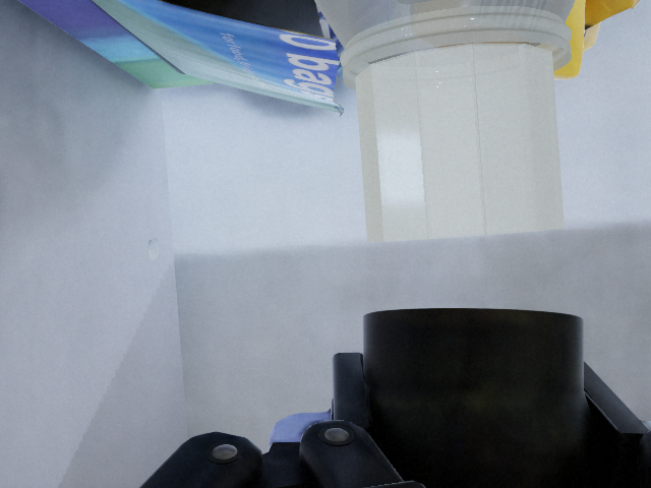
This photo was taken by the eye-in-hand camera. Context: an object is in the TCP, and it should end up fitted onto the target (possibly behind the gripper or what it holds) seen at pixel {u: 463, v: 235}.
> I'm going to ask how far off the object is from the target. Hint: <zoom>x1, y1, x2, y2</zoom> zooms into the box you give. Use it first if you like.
<zoom>210, 118, 580, 488</zoom>
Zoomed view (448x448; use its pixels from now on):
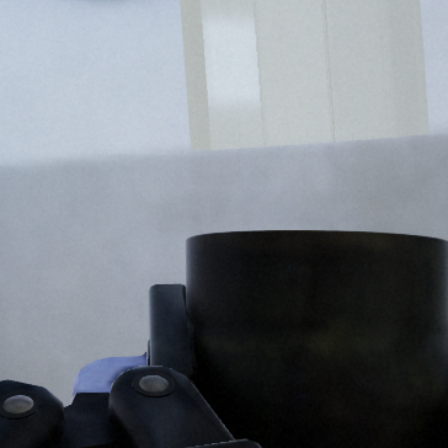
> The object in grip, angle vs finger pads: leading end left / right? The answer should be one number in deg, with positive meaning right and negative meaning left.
0
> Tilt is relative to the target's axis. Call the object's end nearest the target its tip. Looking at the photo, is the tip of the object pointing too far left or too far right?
It's pointing too far right.
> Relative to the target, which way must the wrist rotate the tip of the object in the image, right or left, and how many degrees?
Left, 3 degrees
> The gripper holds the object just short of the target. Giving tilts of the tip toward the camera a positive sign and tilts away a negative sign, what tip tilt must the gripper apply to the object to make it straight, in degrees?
+12°
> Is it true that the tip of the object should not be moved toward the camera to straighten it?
No
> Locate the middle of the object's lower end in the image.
(315,241)
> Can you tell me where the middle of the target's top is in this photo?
(307,142)
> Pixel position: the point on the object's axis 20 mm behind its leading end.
(317,354)
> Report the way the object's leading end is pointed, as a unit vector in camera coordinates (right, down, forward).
[0.02, -0.98, 0.18]
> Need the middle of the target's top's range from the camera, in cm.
15.1 cm
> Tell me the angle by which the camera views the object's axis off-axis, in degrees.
85
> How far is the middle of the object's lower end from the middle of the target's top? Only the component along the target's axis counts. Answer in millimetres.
18 mm
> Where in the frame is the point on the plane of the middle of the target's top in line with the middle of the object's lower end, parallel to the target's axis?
(308,142)
